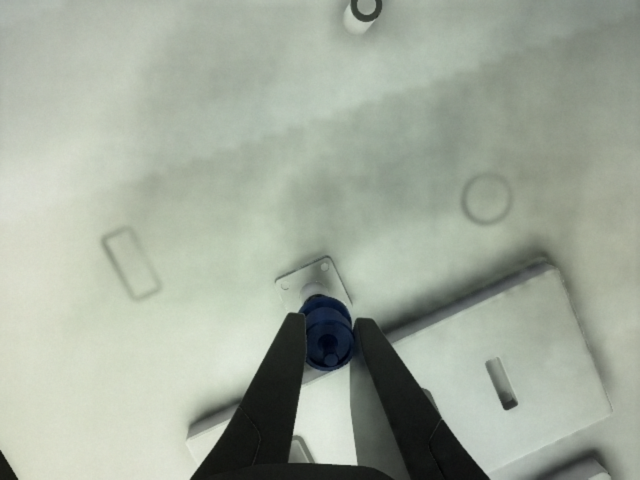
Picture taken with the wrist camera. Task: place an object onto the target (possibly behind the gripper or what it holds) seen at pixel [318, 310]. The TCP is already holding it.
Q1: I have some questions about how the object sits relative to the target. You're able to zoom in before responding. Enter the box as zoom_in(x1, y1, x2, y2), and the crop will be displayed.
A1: zoom_in(240, 260, 350, 370)
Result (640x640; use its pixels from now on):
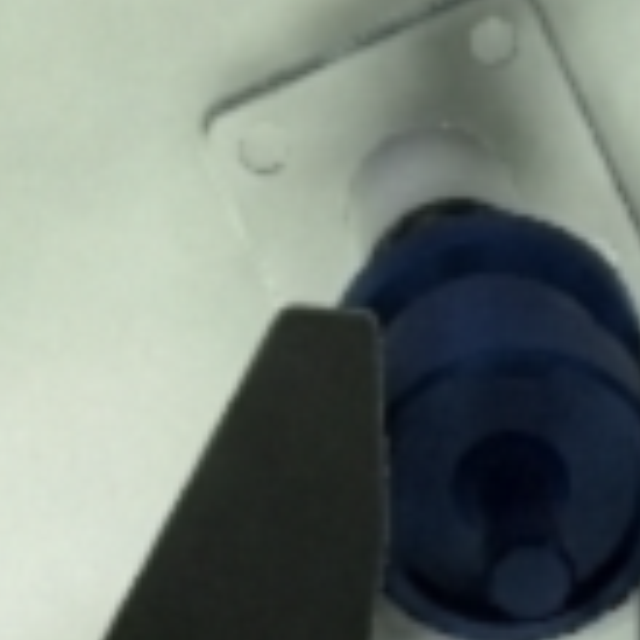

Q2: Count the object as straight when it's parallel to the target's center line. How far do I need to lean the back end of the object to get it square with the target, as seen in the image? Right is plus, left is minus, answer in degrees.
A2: 2°

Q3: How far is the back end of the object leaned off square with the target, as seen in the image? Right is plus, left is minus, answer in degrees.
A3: -2°

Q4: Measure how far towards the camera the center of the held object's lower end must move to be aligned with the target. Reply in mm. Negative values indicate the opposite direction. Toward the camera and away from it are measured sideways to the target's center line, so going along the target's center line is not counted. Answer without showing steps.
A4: 2.9

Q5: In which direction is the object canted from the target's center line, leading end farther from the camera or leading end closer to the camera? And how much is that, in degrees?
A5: Closer, 6°

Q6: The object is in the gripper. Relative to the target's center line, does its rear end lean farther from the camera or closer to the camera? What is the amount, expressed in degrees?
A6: Farther, 6°

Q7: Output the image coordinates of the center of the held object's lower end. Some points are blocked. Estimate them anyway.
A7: (484, 359)

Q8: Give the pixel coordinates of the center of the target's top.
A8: (457, 292)

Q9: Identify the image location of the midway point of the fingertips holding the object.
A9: (477, 405)

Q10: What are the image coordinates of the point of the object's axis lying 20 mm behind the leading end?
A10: (526, 561)

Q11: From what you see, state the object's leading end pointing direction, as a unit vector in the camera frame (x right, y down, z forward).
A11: [-0.08, -0.26, 0.96]

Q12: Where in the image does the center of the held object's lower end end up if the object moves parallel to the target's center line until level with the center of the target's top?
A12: (481, 349)
